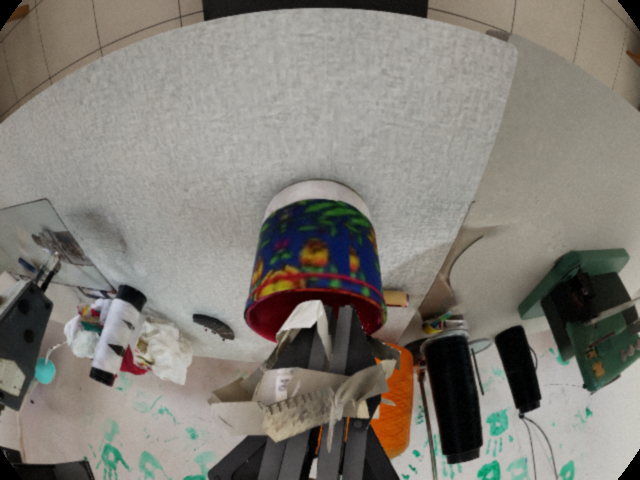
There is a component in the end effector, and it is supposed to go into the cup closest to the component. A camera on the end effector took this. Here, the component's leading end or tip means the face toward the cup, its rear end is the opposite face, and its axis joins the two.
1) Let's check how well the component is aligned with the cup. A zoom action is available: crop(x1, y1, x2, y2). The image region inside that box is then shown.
crop(150, 120, 490, 460)
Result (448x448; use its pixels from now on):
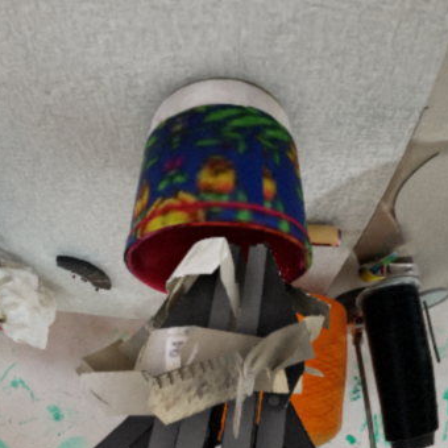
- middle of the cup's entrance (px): (217, 269)
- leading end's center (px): (238, 291)
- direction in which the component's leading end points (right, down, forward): [0.02, -0.65, 0.76]
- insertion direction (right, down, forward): [0.00, -0.72, 0.69]
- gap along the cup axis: 16.0 mm
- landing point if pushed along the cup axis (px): (237, 254)
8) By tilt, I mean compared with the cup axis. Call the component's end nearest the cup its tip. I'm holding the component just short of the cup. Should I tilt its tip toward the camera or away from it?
Toward the camera.
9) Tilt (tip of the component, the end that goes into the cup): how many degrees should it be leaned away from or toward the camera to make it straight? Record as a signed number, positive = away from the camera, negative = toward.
-5.6°
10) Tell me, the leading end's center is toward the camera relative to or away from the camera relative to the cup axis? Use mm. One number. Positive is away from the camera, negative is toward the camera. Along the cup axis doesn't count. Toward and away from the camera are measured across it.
-13.4
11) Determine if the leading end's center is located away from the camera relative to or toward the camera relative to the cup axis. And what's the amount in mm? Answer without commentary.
toward, 13.4 mm
